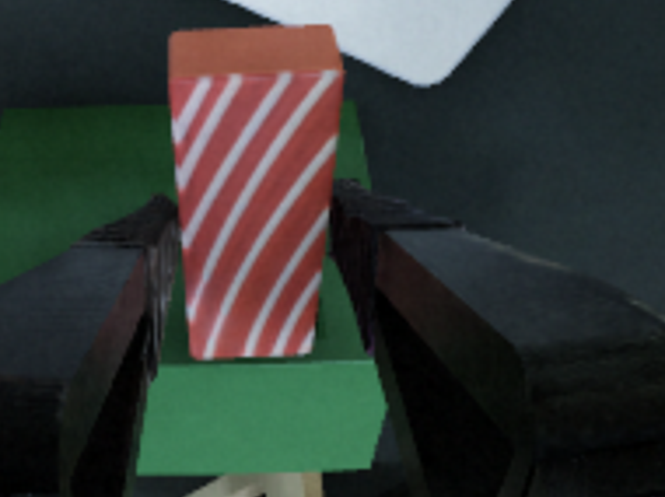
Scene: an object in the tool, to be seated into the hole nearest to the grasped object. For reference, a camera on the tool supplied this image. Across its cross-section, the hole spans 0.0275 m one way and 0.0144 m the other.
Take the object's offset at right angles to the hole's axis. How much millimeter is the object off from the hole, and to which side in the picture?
3 mm to the left
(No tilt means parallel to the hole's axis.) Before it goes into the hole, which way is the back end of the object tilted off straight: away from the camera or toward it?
The back end is tilted 1.8° toward the camera.
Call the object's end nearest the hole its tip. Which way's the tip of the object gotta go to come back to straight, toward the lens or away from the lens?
Toward
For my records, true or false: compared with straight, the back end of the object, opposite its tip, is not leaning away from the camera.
True
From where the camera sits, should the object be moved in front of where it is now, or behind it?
behind
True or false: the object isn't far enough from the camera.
True
